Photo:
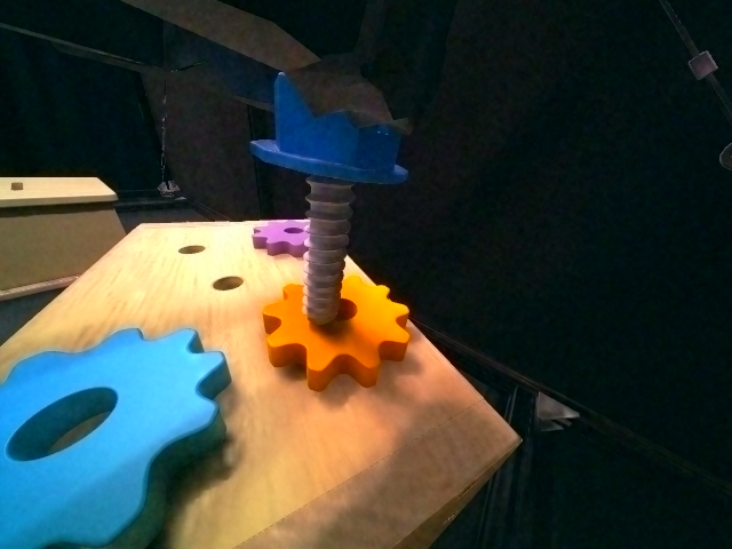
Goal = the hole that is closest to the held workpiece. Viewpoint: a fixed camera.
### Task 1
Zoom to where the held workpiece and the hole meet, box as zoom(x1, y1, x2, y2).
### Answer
zoom(200, 150, 460, 410)
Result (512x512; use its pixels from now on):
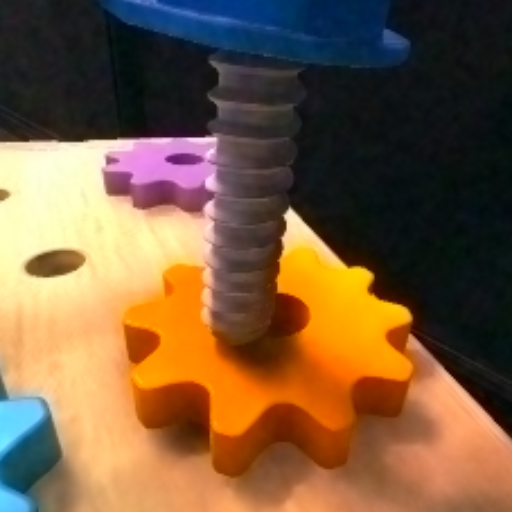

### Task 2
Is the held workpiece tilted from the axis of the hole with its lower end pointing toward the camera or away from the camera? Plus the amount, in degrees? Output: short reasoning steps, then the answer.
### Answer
If it were straight, the held workpiece would be seen about 51° from end-on
It's seen about 47° from end-on
Its upper end leans 51 - 47 = 4° toward the camera, so its lower end points away from the camera
So: 4° away

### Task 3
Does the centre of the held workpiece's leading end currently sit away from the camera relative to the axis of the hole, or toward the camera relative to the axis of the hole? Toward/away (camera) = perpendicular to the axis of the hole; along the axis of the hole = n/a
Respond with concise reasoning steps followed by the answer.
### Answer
Lower end at (240, 322), hole at (275, 312)
Gap along the axis ≈ 1.7 mm
Pushed straight in, it lands at (240, 330)
Its miss has a component of 17.6 px toward the camera
Scale that way ≈ 3.5 px/mm
Offset = 17.6 / 3.5 = 5.0 mm
So: Toward

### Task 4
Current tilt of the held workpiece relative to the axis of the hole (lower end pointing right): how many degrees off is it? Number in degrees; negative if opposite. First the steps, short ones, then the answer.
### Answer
Lower end at (240, 322)
30 mm back along its center line: (255, 162)
If it were straight, that would be at (241, 156)
The difference has a component of 14.1 px right
At about 7.27 px/mm, that's 14.1 / 7.27 = 1.9 mm
Its upper end leans asin(1.9 / 30) = 4° that way, so its lower end points left
So: -4

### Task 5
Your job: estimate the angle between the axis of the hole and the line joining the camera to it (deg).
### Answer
52

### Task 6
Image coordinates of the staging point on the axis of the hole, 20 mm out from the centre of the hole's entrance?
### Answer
(280, 217)

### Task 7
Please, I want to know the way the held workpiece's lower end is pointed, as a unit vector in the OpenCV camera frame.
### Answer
[-0.17, 0.83, 0.53]
